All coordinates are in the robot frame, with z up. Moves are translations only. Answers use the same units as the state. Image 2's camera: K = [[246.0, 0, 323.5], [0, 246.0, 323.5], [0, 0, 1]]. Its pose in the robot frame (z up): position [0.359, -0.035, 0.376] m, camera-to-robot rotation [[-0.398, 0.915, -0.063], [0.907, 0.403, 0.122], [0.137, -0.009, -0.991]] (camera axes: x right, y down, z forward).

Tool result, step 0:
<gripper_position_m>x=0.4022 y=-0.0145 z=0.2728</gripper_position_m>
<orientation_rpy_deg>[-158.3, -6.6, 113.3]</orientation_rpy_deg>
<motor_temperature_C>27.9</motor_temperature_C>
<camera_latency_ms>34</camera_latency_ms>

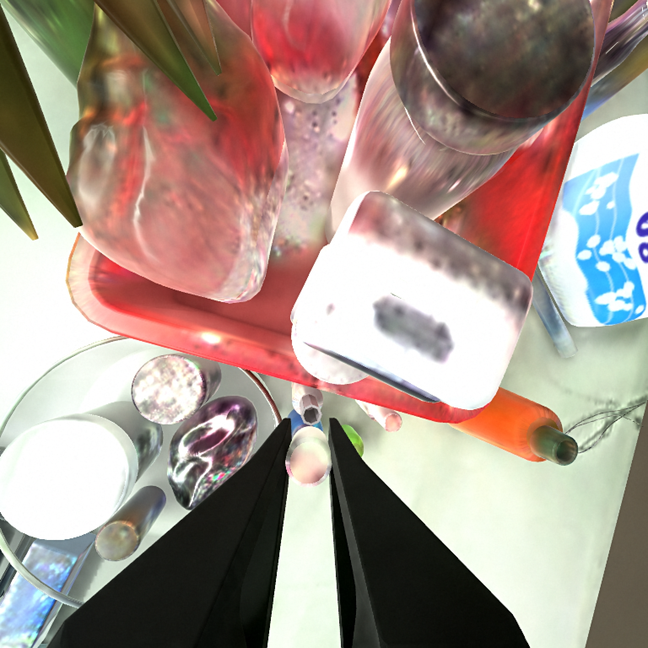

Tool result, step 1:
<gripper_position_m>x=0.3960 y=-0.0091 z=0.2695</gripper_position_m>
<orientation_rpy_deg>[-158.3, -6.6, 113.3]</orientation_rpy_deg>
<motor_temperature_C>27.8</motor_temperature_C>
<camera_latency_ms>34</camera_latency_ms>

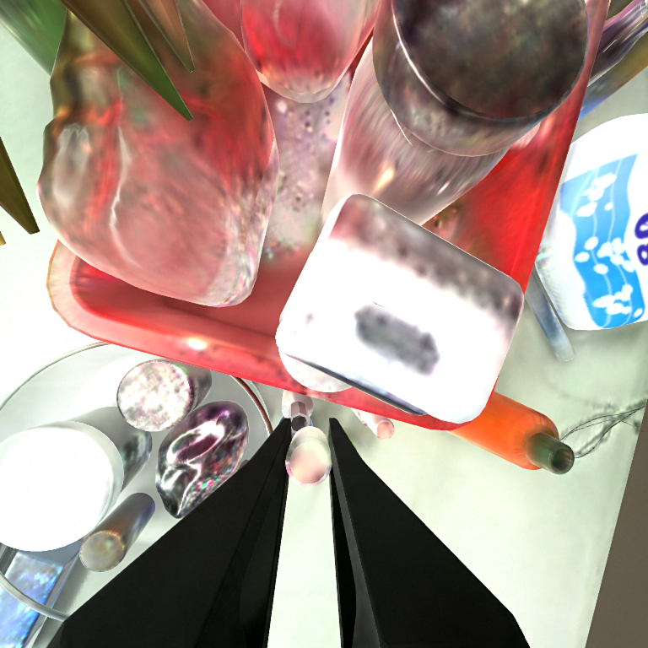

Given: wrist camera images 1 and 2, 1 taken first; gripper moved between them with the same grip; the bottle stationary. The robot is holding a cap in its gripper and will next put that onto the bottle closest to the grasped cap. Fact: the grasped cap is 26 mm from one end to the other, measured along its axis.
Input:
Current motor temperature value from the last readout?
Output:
27.8 C
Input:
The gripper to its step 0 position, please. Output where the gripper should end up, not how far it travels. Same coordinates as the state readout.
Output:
x=0.4022 y=-0.0145 z=0.2728
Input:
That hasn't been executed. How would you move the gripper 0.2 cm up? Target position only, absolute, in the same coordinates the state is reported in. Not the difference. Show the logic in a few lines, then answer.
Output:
Now at x=0.3960 y=-0.0091 z=0.2695
Move by x=0.0000 y=0.0000 z=0.0020
x: 0.3960 + 0.0000 = 0.3960
y: -0.0091 + 0.0000 = -0.0091
z: 0.2695 + 0.0020 = 0.2715
So: x=0.3960 y=-0.0091 z=0.2715
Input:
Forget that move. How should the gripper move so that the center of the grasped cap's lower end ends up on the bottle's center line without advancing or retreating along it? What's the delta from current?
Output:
x=0.0037 y=-0.0023 z=0.0000
